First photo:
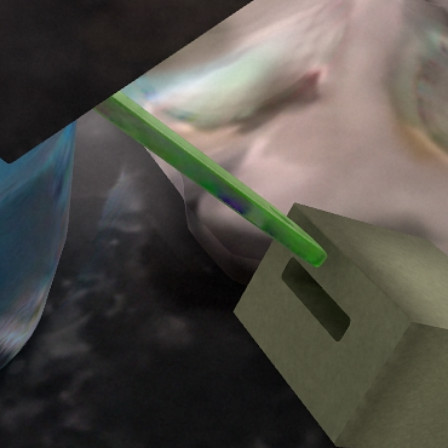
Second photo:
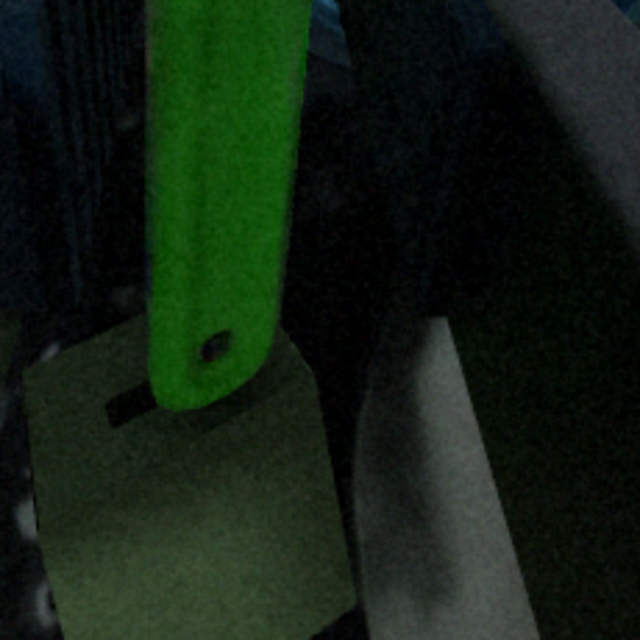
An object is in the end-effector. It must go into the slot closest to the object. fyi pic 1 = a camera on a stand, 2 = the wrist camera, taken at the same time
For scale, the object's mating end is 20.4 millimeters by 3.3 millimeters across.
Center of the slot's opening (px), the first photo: [314, 297]
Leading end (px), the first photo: [313, 250]
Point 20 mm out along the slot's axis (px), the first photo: [233, 280]
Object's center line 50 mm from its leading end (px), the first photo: [118, 107]
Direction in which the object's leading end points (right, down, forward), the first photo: [0.70, 0.47, 0.53]
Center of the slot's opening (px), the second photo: [176, 379]
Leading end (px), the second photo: [213, 391]
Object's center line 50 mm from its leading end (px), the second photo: [228, 110]
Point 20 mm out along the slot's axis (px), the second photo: [151, 265]
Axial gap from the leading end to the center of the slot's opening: 2.8 mm
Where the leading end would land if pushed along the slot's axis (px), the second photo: [217, 407]
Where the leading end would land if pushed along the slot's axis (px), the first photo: [323, 253]
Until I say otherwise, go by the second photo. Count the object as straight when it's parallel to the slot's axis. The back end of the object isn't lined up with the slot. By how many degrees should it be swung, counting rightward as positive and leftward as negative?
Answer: -10°
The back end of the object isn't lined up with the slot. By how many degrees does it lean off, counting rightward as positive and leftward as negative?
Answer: +10°
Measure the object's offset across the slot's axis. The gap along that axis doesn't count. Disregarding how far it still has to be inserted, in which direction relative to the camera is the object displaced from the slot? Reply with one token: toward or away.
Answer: toward
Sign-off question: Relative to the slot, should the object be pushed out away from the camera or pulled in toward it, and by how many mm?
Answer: Out away from the camera, 7.2 mm
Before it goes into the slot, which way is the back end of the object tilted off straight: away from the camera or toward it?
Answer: The back end is tilted 14° toward the camera.
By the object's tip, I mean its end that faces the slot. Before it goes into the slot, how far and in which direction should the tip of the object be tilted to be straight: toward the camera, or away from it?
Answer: 14° toward the camera
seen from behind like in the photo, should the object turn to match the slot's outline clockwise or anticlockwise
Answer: clockwise
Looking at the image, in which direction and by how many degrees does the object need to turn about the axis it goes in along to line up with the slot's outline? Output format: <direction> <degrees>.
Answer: clockwise 3
